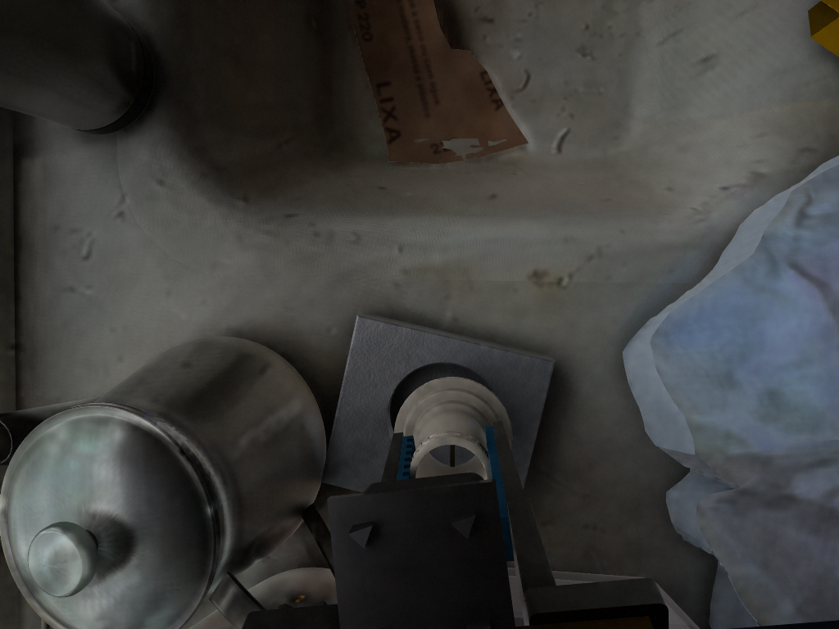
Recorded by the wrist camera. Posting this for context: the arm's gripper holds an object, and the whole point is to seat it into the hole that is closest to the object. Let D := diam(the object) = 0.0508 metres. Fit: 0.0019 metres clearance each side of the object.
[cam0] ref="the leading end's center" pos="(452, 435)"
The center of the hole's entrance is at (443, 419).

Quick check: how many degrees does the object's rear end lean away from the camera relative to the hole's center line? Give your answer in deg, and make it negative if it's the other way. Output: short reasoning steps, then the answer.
Leading end at (452, 435)
30 mm back along its center line: (451, 457)
If it were straight, that would be at (451, 458)
The difference has a component of 1.2 px toward the camera
At about 2.61 px/mm, that's 1.2 / 2.61 = 0.5 mm
Its rear end leans asin(0.5 / 30) = 1° that way, so its leading end points away from the camera
Final answer: -1

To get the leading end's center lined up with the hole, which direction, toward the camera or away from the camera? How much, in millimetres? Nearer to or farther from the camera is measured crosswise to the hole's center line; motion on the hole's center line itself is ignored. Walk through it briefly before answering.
Leading end at (452, 435), hole at (443, 419)
Gap along the axis ≈ 21.9 mm
Pushed straight in, it lands at (453, 421)
Its miss has a component of 1.0 px away from the camera
Scale that way ≈ 2.07 px/mm
Offset = 1.0 / 2.07 = 0.5 mm
Final answer: 0.5 mm toward

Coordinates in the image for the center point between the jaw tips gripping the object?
(450, 448)

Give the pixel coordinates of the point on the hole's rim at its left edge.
(386, 412)

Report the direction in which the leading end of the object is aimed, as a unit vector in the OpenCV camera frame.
[0.08, -0.04, 1.00]

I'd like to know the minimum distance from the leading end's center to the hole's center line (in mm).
4.8
